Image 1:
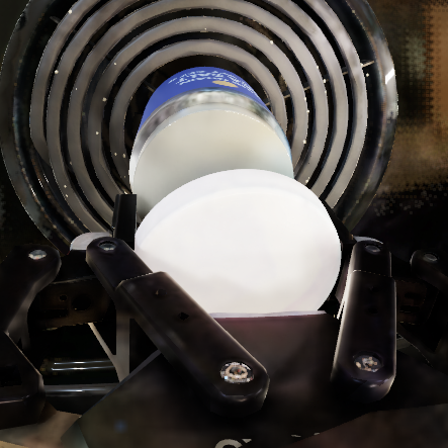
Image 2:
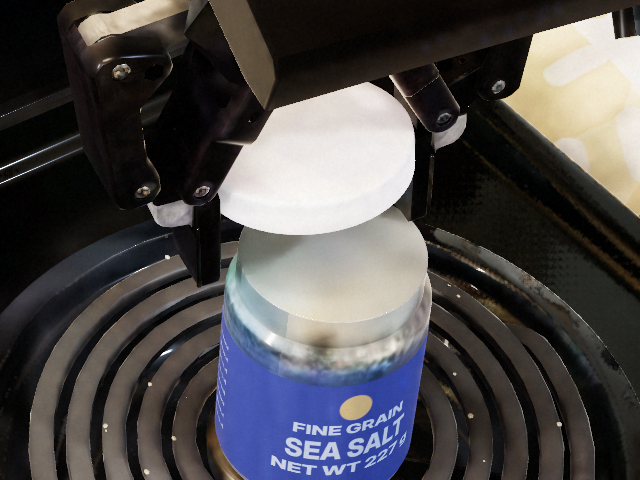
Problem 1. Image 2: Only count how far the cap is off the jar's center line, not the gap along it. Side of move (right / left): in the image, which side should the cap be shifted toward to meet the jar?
Right
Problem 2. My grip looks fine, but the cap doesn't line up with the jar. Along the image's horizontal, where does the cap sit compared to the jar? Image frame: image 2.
To the left of it.
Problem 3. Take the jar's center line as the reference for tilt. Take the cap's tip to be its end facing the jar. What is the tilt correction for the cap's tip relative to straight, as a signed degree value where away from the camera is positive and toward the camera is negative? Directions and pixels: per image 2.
+4°
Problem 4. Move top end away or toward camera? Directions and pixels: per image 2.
toward
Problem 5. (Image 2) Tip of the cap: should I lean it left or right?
Left.
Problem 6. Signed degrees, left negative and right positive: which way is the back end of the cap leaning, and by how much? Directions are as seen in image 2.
-7°
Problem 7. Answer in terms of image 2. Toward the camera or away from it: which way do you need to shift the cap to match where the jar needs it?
Toward
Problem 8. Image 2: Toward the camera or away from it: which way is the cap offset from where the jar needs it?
Away
